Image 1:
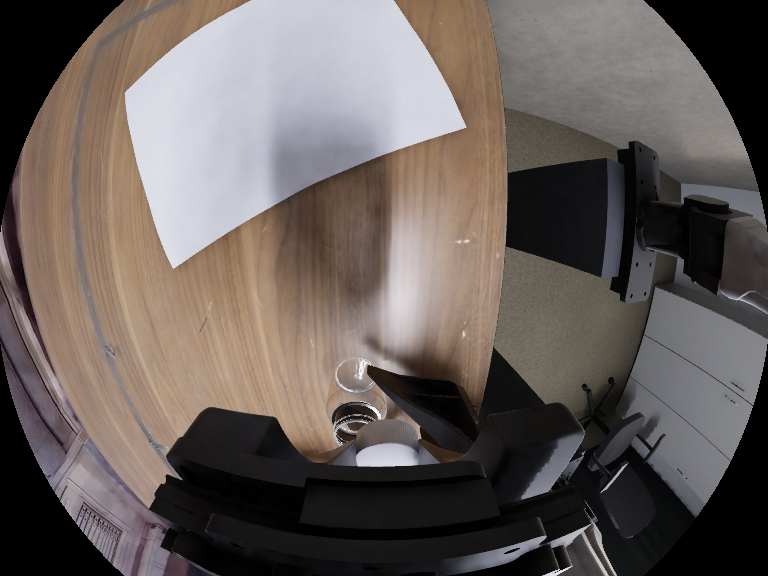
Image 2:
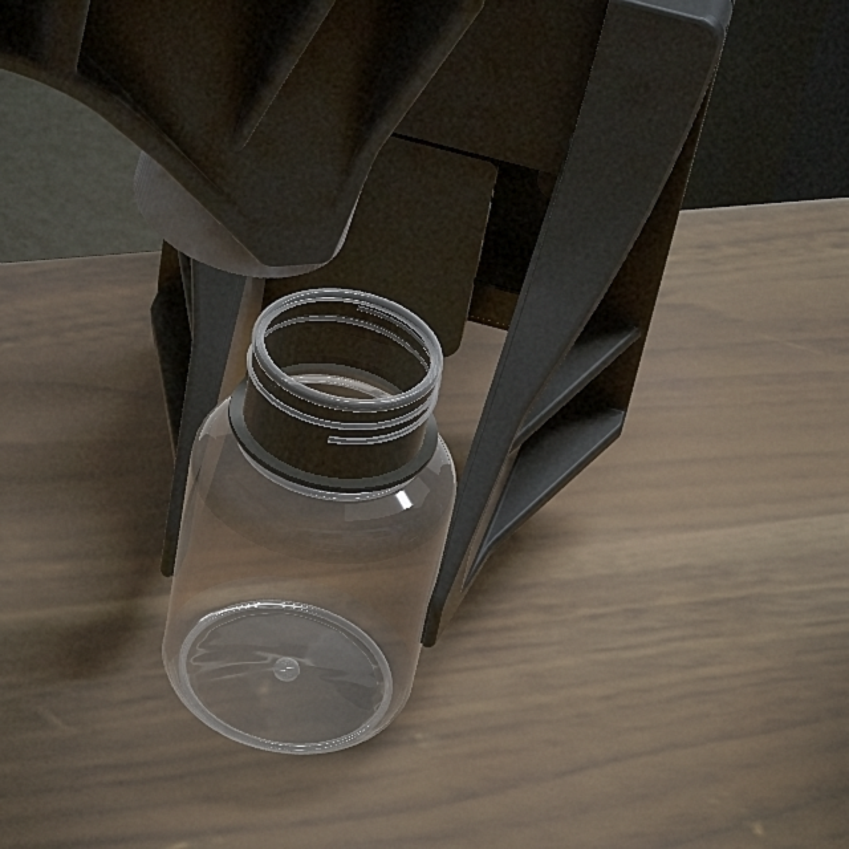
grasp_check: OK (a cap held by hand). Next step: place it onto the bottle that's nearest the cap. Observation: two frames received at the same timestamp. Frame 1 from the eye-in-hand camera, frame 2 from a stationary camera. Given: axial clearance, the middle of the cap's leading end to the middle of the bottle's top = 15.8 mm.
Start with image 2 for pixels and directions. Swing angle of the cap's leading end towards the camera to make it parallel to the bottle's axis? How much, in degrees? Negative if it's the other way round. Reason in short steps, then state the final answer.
Leading end at [241, 206]
10 mm back along its center line: [255, 160]
If it were straight, that would be at [249, 157]
The difference has a component of 1.4 px towards the camera
At about 3.28 px/mm, that's 1.4 / 3.28 = 0.4 mm
Its rear end leans asin(0.4 / 10) = 2° that way, so its leading end points away from the camera
=> 2
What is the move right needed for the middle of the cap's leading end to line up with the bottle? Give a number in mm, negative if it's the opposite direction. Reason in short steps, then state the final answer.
Leading end at [241, 206], bottle at [348, 343]
Gap along the axis ≈ 15.8 mm
Pushed straight on, it lands at [228, 281]
Its miss has a component of 129.7 px left
Scale that way ≈ 5.86 px/mm
Offset = 129.7 / 5.86 = 22.1 mm
=> 22.1
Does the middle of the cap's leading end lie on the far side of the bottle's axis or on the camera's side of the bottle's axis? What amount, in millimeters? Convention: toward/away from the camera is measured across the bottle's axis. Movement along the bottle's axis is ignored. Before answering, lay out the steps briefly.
Image 2: leading end at [241, 206], bottle at [348, 343]
Image 1: leading end at [388, 437], bottle at [357, 436]
Let g be the gap along the axis, d the offset away from image 2's camera, and s the offset to the right in image 2
s ≈ -22.2 mm
In image 2 it looks 19.2 mm out along the axis: 0.81 g + 0.59 d + 0.01 s = 19.2
In image 1 it looks 19.1 mm across the axis (right is positive): 0.93 d - 0.38 s = 19.1
Solving: g = 15.6 mm, d = 11.5 mm
=> far side, 11.5 mm
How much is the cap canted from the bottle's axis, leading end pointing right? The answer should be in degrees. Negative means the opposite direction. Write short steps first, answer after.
Leading end at [241, 206]
10 mm back along its center line: [255, 160]
If it were straight, that would be at [249, 157]
The difference has a component of 6.7 px right
At about 5.99 px/mm, that's 6.7 / 5.99 = 1.1 mm
Its rear end leans asin(1.1 / 10) = 6° that way, so its leading end points left
=> -6
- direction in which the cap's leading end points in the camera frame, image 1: [-0.01, -0.36, 0.93]
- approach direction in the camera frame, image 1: [-0.09, -0.28, 0.96]
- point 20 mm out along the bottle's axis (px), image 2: [367, 247]
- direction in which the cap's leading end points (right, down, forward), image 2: [-0.28, 0.73, 0.63]
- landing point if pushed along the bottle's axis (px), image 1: [385, 420]
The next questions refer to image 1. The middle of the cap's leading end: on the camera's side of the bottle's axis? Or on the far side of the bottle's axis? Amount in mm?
camera's side, 14.8 mm
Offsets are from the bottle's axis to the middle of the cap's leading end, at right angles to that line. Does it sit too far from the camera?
No.
